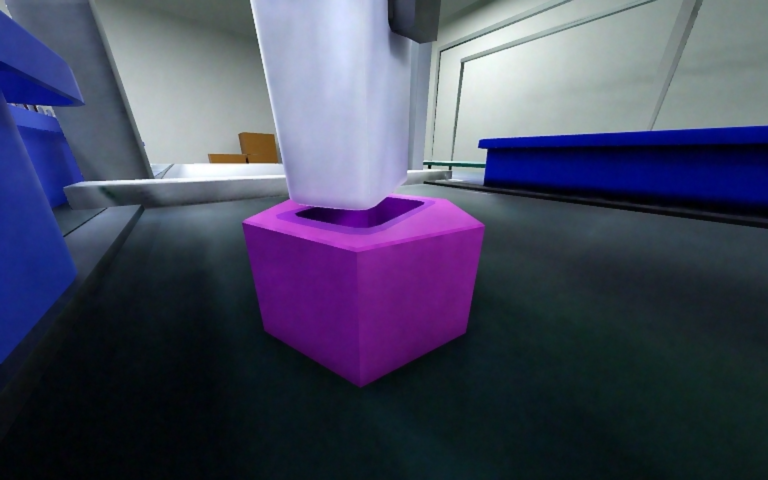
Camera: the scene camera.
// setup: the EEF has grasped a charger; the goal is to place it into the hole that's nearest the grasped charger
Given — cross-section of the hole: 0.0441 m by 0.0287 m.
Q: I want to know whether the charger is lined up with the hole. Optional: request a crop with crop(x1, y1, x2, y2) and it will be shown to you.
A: crop(170, 0, 570, 400)
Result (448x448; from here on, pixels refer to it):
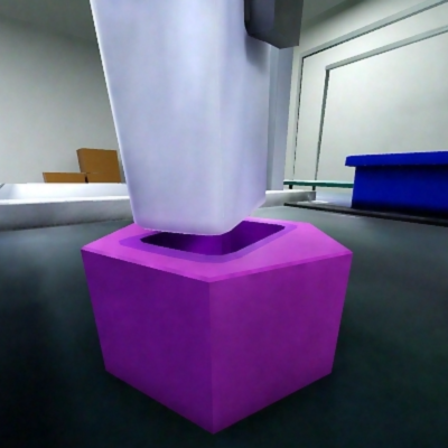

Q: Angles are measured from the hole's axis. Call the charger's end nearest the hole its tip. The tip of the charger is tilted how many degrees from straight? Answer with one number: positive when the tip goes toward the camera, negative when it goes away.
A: -5°

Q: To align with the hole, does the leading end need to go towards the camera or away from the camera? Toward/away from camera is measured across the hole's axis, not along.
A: away

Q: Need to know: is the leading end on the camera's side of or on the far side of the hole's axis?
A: camera's side

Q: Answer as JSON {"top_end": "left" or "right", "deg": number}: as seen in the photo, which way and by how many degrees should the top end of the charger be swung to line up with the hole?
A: {"top_end": "right", "deg": 2}

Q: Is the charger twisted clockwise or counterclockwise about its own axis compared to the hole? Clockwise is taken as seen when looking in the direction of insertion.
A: counterclockwise

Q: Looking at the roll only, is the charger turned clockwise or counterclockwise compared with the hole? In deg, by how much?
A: 11° counterclockwise

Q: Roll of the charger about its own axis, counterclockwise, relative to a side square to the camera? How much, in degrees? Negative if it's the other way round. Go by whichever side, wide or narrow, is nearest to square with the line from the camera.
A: -26
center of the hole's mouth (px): [222, 232]
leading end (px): [211, 213]
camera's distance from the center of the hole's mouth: 7.9 cm
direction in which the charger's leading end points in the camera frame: [0.01, 0.90, 0.44]
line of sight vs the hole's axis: 78°
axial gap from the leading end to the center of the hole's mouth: 6 mm
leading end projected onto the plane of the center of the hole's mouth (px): [211, 235]
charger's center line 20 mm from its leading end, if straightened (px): [209, 132]
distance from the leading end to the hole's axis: 6 mm
